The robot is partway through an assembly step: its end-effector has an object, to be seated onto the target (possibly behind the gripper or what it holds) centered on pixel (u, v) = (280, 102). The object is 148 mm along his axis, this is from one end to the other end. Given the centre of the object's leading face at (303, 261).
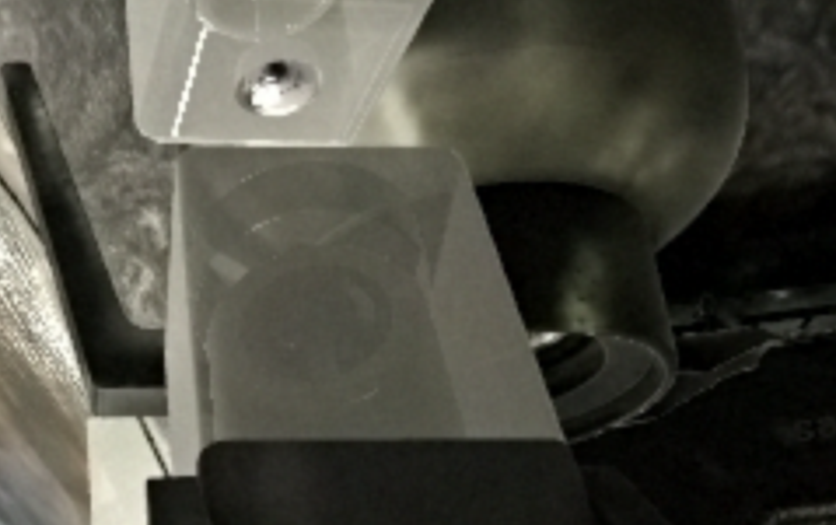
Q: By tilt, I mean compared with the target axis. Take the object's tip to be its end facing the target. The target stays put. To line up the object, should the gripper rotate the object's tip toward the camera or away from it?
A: Rotate the tip 24° toward the camera.
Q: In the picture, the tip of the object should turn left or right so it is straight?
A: right
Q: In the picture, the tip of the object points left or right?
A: left
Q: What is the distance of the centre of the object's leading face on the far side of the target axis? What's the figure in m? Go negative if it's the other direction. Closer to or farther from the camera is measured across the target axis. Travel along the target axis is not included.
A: -0.0003
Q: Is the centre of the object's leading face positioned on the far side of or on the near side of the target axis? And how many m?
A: near side, 0.0003 m
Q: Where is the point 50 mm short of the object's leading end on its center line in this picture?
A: (342, 466)
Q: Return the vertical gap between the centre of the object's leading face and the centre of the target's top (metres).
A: 0.0335 m
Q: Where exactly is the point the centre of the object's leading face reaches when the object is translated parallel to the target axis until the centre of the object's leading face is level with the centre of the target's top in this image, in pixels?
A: (284, 100)
